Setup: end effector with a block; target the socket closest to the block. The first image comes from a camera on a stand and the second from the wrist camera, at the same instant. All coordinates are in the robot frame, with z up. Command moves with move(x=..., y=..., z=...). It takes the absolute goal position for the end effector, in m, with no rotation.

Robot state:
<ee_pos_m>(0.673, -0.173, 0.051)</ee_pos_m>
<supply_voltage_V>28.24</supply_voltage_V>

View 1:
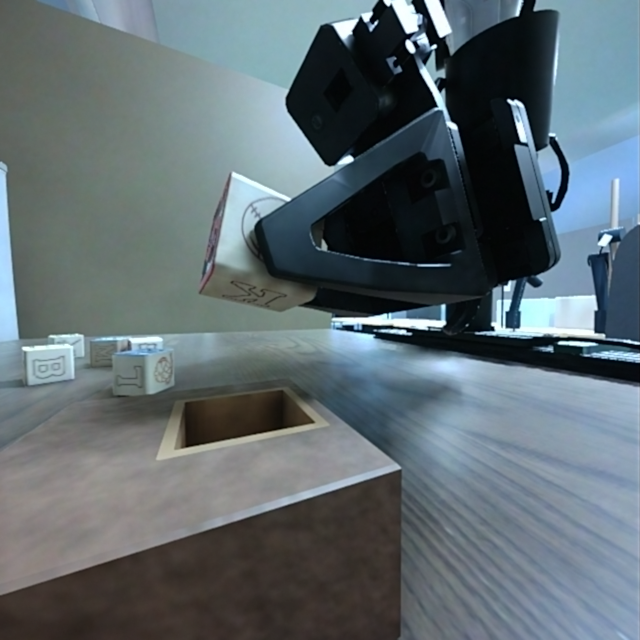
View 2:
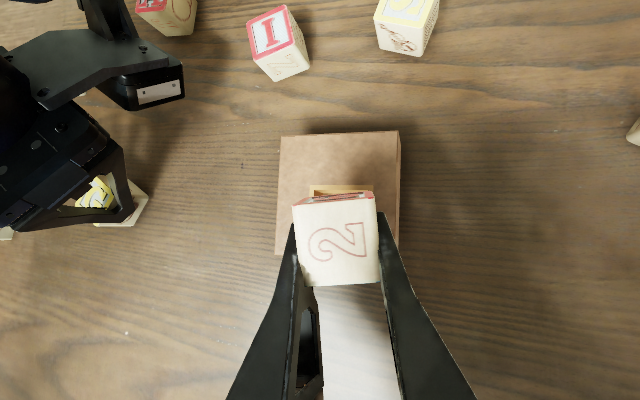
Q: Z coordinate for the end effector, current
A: 0.051 m
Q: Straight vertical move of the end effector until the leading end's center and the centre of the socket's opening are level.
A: move(x=0.673, y=-0.173, z=0.018)
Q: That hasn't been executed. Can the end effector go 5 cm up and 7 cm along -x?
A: move(x=0.603, y=-0.173, z=0.101)
